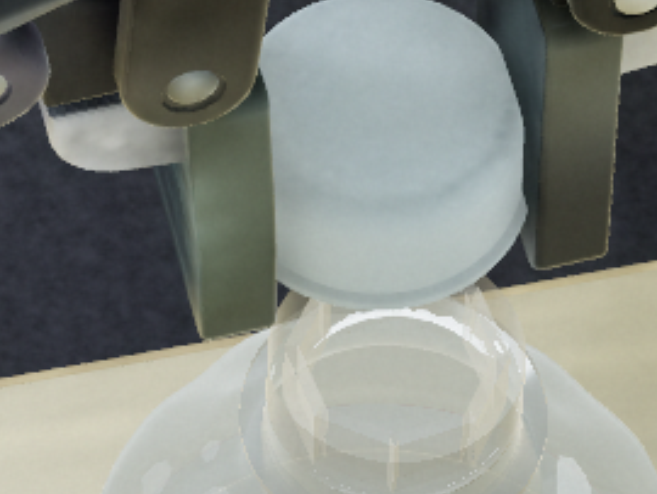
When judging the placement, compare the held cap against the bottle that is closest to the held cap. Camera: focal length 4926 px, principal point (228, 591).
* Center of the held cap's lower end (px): (375, 179)
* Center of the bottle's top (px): (397, 350)
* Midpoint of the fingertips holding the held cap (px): (374, 214)
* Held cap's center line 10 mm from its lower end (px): (377, 118)
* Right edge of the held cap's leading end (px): (532, 186)
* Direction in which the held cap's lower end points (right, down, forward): [0.01, 0.48, 0.88]
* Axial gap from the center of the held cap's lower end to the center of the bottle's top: 26.4 mm
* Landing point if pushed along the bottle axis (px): (368, 337)
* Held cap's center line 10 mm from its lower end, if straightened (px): (378, 115)
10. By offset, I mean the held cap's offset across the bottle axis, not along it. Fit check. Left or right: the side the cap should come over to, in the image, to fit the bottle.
Right
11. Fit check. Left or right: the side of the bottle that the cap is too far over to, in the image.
Left
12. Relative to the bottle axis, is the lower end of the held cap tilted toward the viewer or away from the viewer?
Away
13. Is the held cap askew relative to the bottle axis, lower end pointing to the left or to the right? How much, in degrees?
Right, 1 degree
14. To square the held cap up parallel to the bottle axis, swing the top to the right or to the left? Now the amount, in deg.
Right, 1 degree
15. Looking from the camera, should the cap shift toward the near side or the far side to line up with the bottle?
Near side
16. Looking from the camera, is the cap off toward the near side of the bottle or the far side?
Far side
